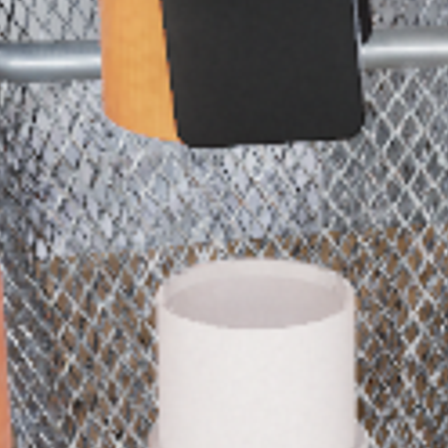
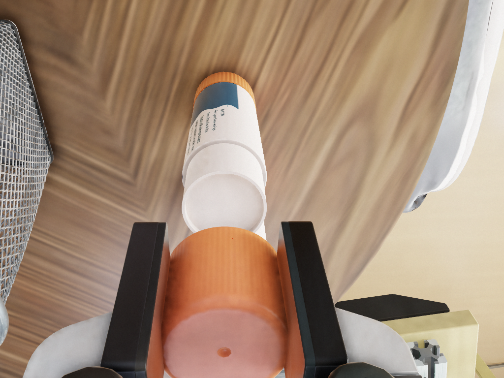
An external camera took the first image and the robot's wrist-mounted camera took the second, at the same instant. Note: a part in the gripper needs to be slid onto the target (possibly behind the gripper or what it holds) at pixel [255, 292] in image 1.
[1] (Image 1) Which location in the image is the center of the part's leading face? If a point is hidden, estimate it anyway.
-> [220, 105]
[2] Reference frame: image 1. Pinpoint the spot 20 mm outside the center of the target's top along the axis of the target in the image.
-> [252, 137]
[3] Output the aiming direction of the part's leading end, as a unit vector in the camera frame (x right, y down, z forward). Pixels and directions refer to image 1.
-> [-0.02, 0.91, 0.41]
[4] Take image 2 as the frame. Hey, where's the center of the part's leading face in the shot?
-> [224, 273]
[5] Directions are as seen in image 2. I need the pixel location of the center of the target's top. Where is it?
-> [224, 209]
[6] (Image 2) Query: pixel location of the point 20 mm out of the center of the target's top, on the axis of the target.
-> [224, 251]
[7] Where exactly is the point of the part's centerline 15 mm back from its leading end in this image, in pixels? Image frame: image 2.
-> [224, 318]
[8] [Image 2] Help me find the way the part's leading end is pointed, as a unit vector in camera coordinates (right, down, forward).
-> [-0.05, -0.49, 0.87]
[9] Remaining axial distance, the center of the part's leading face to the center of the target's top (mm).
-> 24 mm
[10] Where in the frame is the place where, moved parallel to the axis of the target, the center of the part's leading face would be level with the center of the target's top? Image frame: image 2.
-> [224, 220]
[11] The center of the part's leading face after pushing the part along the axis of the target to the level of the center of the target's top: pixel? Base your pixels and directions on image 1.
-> [224, 292]
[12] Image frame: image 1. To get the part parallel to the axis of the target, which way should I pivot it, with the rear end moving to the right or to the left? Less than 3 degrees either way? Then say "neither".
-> neither
